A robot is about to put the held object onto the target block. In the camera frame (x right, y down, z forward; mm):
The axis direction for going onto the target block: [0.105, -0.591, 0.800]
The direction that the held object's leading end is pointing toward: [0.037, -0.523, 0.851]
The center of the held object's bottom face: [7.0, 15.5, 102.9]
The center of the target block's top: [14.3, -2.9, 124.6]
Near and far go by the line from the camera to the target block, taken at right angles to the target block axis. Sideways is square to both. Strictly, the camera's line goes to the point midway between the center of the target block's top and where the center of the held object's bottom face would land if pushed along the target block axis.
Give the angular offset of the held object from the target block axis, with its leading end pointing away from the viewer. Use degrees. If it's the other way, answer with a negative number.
5

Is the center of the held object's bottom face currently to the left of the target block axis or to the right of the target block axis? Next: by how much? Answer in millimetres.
left, 4 mm

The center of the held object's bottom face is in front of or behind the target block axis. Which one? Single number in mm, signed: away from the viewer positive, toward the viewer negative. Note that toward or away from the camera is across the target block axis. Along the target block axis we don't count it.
2

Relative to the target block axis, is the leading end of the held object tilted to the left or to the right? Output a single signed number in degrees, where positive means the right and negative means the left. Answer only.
-4
